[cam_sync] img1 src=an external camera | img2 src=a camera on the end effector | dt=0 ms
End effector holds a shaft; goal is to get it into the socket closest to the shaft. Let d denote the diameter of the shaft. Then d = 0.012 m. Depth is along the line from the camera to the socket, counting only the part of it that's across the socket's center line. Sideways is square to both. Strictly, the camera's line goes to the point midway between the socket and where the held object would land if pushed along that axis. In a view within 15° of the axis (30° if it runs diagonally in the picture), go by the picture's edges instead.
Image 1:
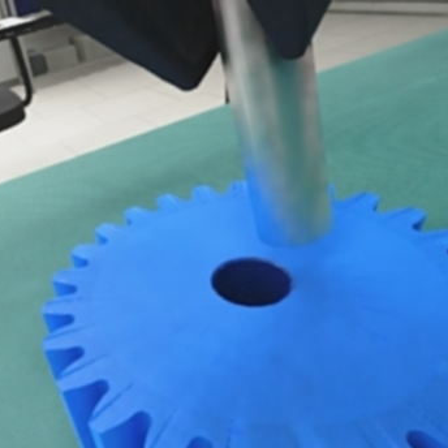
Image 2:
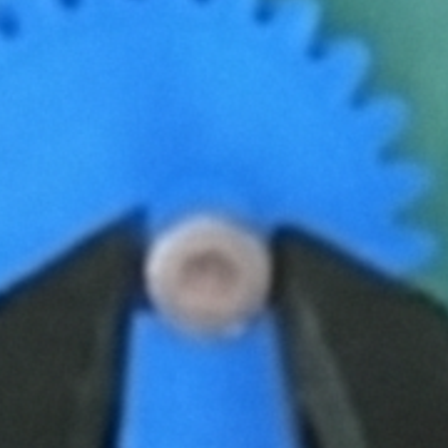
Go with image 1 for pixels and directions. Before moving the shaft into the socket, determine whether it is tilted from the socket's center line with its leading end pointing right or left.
Right
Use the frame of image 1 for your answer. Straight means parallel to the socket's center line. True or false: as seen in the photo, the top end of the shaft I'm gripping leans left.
True
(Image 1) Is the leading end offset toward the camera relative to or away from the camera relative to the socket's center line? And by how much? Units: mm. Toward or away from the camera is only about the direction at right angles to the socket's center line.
Away, 4.0 mm
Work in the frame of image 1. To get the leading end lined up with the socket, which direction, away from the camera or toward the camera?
Toward
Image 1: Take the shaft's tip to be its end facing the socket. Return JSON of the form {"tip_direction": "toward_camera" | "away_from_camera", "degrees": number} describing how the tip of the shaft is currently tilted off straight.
{"tip_direction": "toward_camera", "degrees": 7}
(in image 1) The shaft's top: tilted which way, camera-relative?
Away from the camera.
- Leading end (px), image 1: [294, 231]
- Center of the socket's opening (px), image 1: [251, 280]
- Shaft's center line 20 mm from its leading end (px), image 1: [275, 117]
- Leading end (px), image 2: [197, 212]
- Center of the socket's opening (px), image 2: [152, 258]
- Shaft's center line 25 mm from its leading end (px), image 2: [203, 240]
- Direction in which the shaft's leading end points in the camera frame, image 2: [-0.06, -0.02, 1.00]
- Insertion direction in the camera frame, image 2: [-0.31, 0.00, 0.95]
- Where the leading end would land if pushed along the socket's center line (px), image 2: [179, 206]
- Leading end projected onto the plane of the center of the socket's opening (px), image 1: [289, 269]
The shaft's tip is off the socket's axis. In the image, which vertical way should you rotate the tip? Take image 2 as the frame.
Down
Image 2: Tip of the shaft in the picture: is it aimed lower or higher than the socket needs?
higher
